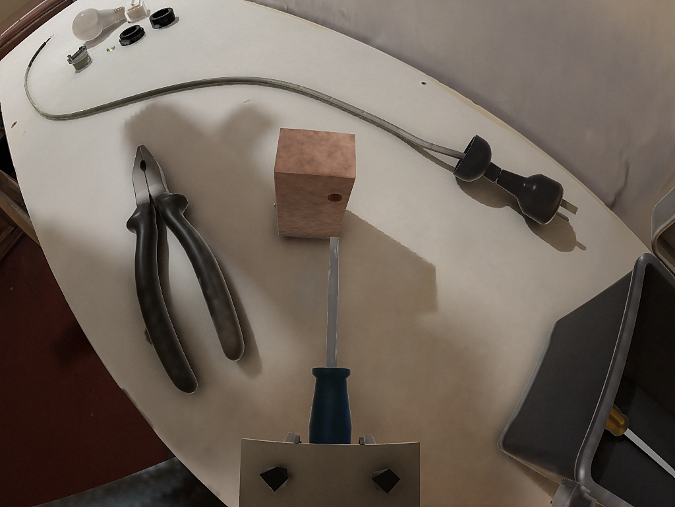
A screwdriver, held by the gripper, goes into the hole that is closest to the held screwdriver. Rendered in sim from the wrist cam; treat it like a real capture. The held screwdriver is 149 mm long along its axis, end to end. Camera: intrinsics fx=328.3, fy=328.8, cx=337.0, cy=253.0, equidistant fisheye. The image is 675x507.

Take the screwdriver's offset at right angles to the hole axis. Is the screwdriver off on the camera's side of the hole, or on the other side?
the camera's side
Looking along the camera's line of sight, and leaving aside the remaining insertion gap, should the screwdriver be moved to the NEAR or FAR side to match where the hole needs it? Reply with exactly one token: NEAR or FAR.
FAR
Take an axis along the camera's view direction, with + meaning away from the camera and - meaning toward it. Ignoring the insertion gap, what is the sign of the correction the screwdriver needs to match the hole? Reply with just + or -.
+
